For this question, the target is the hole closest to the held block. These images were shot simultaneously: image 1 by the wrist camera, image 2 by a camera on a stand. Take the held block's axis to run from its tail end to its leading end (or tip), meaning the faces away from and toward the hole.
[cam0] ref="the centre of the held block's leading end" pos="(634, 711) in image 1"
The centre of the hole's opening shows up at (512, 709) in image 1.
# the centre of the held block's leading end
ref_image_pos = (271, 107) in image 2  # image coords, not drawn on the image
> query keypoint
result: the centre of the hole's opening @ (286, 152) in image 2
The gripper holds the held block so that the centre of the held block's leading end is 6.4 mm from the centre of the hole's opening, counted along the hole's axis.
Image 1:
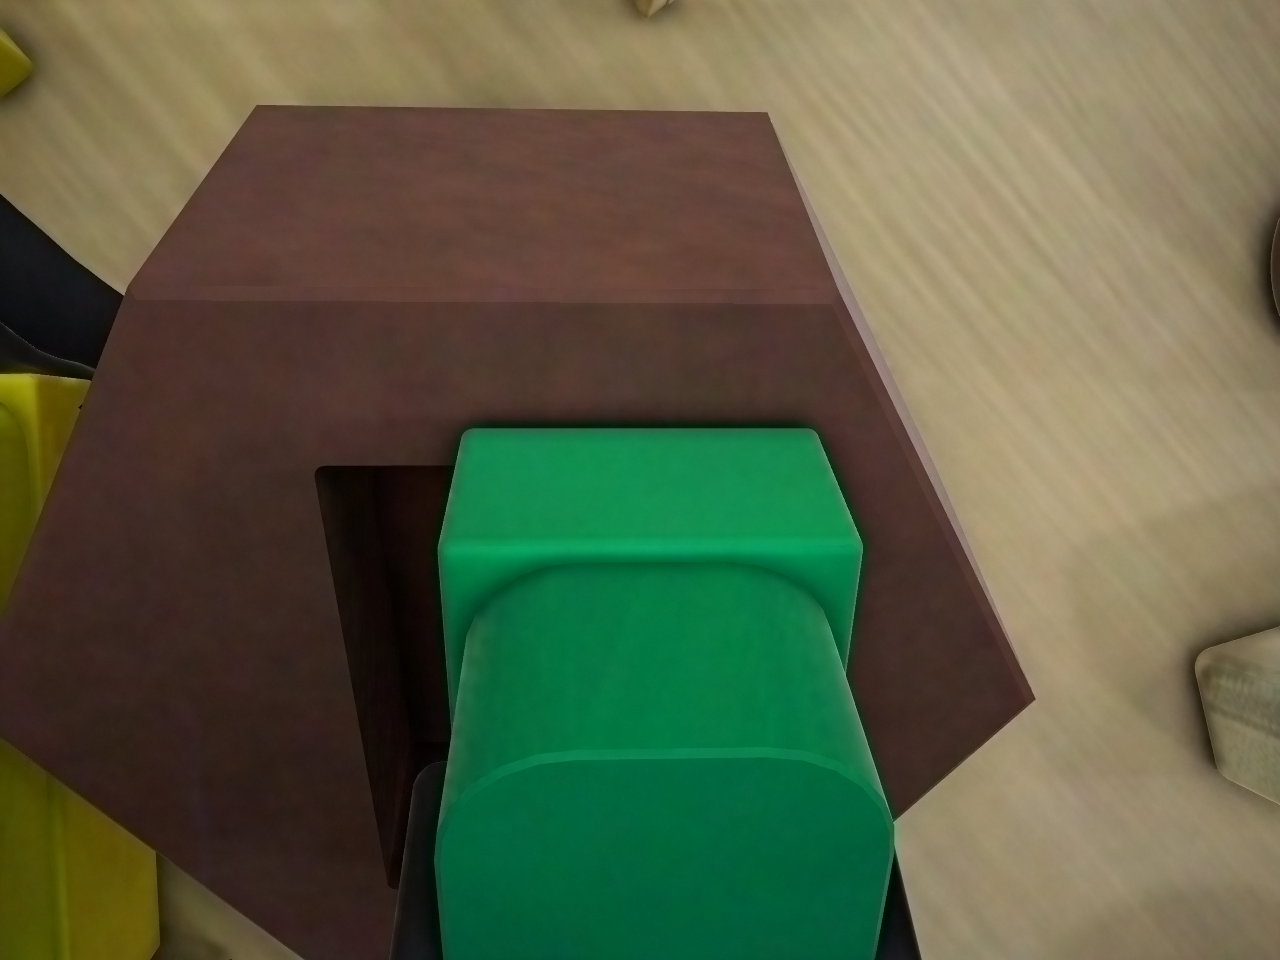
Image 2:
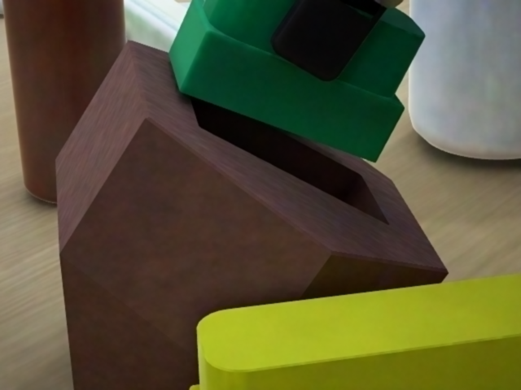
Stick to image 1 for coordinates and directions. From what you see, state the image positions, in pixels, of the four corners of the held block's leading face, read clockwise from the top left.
(460, 428), (819, 428), (765, 924), (491, 930)
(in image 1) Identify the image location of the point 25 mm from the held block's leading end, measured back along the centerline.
(646, 916)
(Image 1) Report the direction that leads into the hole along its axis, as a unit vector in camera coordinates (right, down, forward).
[-0.04, -0.60, 0.80]
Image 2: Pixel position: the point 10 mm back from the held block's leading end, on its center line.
(286, 77)
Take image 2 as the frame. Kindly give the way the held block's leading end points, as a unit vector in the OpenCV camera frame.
[-0.42, 0.83, 0.36]
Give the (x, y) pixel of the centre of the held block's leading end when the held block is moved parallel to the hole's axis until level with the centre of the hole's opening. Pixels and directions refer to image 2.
(259, 124)
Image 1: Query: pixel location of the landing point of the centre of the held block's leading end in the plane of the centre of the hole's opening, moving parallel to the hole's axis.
(632, 664)
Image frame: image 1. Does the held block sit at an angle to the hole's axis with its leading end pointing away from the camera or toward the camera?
Away
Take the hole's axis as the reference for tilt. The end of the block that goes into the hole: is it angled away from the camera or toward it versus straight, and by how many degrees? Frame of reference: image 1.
Away from the camera, 8°
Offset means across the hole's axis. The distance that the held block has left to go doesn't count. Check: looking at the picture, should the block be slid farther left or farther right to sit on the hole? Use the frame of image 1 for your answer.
Farther left
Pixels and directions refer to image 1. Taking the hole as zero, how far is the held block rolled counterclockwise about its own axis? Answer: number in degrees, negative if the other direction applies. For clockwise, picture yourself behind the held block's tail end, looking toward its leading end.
0
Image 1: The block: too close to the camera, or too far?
Too close
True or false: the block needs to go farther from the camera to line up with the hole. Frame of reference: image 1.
True
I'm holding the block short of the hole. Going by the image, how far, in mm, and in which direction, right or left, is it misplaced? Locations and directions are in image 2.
11.1 mm, left
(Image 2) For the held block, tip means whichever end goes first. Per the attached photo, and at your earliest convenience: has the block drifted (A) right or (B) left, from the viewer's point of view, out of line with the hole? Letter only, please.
B
